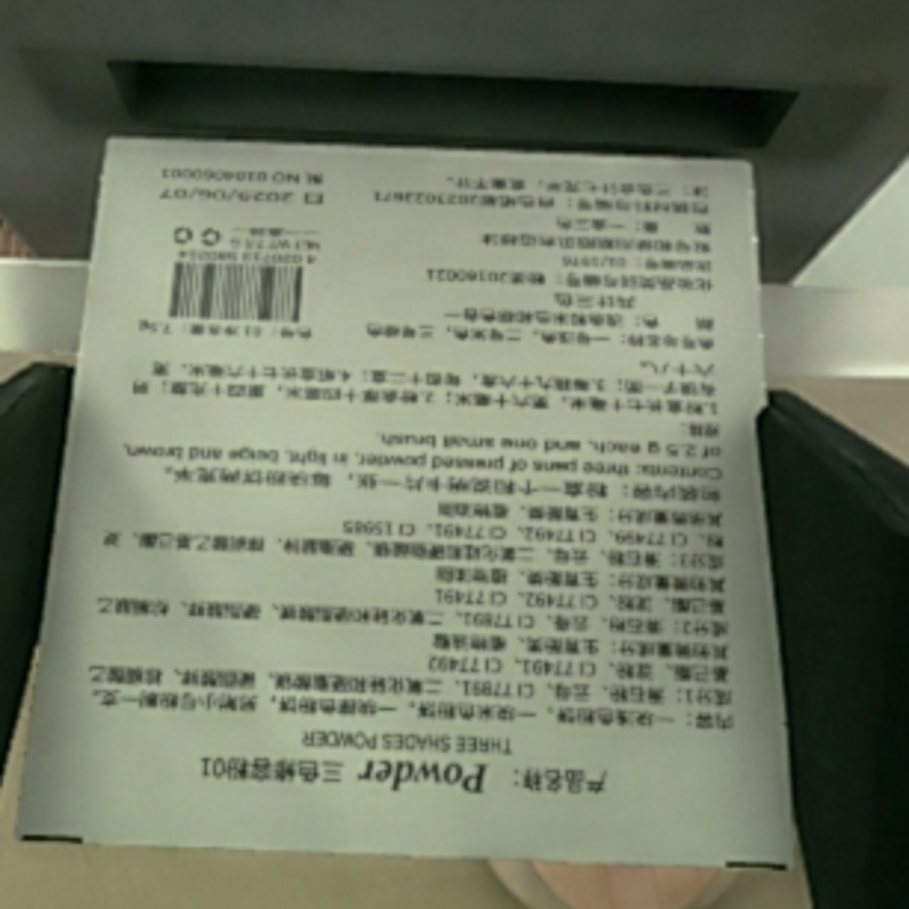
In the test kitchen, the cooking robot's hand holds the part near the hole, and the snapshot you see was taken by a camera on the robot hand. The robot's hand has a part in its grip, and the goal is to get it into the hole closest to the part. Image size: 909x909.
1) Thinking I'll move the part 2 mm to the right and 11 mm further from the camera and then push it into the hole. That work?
Not yet. That move goes the wrong way. Move the part 2 mm to the right and 11 mm nearer to the camera. Then push it straight in.
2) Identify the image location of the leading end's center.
[428, 173]
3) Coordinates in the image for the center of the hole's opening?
[450, 106]
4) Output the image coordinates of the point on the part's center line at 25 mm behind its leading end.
[421, 366]
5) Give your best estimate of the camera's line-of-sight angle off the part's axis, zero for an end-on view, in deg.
65
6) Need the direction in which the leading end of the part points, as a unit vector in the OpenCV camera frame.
[0.04, -0.94, 0.35]
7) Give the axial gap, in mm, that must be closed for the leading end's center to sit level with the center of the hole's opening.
4 mm
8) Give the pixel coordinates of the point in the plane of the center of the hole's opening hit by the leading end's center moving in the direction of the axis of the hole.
[429, 143]
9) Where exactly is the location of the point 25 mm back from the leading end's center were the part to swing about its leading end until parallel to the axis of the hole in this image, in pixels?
[419, 367]
